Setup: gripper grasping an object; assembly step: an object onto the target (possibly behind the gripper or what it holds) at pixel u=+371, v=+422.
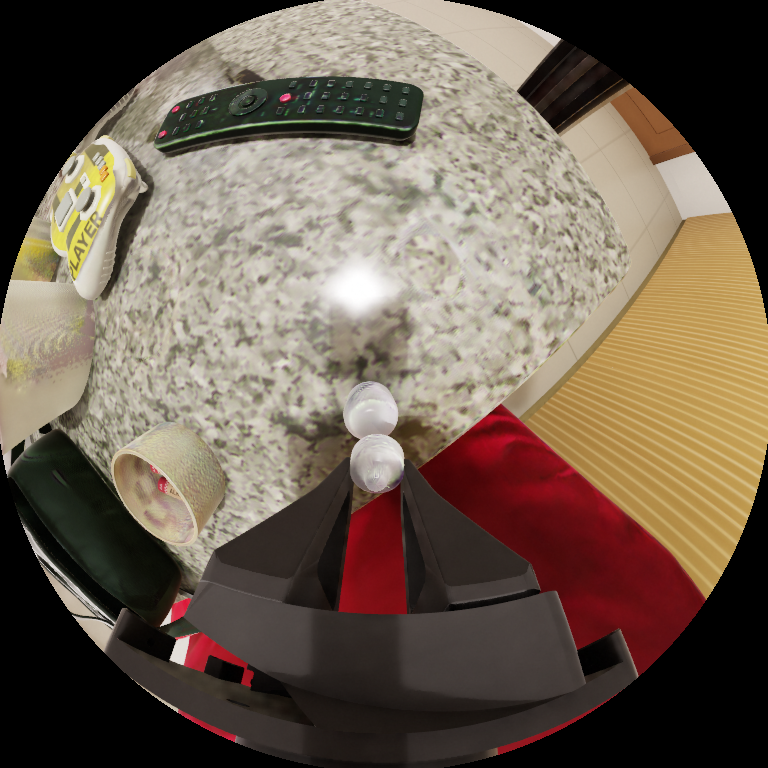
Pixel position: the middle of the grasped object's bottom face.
[377, 456]
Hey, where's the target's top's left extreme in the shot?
[354, 423]
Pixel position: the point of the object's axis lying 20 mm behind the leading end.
[376, 482]
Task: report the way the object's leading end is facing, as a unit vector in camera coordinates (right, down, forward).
[0.01, -0.25, 0.97]
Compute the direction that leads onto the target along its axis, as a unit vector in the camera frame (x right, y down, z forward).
[-0.07, -0.25, 0.97]
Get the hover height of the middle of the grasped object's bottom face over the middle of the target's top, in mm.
22.5 mm
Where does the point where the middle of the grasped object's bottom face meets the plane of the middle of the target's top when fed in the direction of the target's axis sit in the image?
[375, 434]
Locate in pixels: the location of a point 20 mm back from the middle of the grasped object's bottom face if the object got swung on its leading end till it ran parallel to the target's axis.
[380, 483]
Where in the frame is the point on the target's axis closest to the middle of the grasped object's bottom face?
[372, 442]
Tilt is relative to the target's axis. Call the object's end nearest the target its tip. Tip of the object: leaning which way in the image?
Right
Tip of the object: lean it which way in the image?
Left
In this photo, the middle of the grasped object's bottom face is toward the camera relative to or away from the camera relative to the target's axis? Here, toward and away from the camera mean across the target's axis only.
away
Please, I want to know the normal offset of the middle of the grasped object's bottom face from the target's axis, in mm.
7.4 mm
